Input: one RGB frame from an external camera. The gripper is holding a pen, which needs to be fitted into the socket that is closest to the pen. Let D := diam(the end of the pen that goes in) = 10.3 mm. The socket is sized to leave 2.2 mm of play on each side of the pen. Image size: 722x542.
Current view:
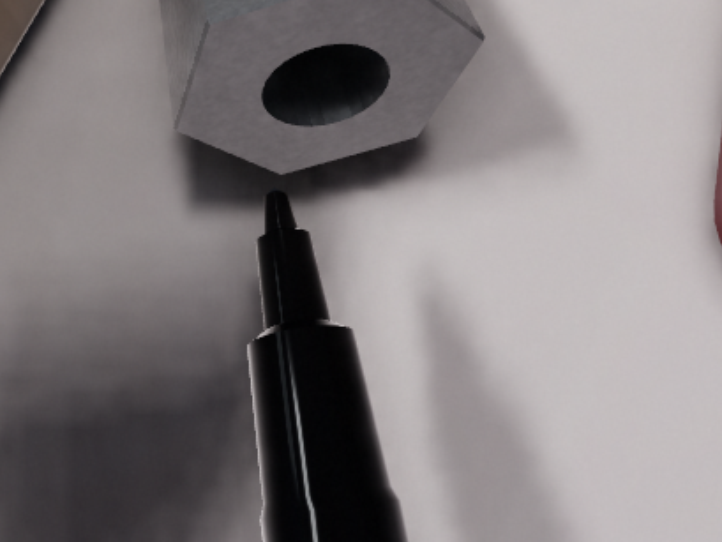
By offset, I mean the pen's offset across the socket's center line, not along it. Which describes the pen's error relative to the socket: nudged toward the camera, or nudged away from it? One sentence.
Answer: It's nudged away from the camera.

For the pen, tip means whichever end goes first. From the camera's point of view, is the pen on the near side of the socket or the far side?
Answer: The far side.

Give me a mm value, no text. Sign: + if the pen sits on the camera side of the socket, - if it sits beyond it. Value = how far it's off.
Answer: -1.2

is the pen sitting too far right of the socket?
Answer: no

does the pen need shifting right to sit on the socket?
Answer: yes

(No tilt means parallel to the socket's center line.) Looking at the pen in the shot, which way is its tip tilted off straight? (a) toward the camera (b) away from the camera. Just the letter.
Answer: a

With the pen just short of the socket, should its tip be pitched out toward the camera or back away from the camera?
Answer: Back away from the camera

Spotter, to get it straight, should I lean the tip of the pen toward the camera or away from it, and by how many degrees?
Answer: Away from the camera, 7°

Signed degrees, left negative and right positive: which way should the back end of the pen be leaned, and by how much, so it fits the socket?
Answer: +3°
